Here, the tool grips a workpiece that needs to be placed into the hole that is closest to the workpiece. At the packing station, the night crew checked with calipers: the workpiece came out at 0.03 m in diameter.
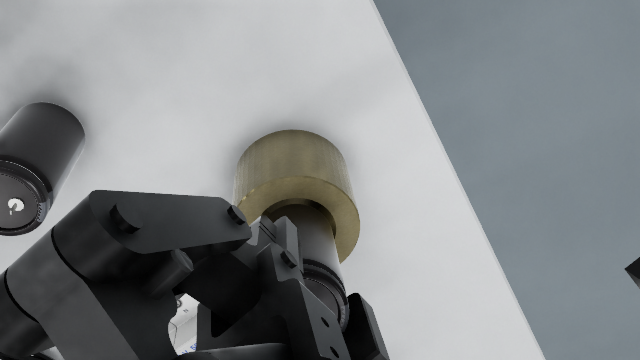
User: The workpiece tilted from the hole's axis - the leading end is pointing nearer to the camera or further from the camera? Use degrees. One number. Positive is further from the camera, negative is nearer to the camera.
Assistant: 16

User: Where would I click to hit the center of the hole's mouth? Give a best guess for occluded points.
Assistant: [295, 231]

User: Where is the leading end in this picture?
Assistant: [295, 238]

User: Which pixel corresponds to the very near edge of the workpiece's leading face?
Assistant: [293, 202]

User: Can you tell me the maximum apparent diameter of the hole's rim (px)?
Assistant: 81 px

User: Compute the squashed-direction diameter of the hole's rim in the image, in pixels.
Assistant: 65 px

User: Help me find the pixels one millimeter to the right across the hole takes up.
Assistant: 2.4

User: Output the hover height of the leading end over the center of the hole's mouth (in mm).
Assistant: 4.3 mm

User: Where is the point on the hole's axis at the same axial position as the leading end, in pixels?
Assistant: [296, 238]

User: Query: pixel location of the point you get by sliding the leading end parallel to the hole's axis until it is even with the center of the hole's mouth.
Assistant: [295, 231]
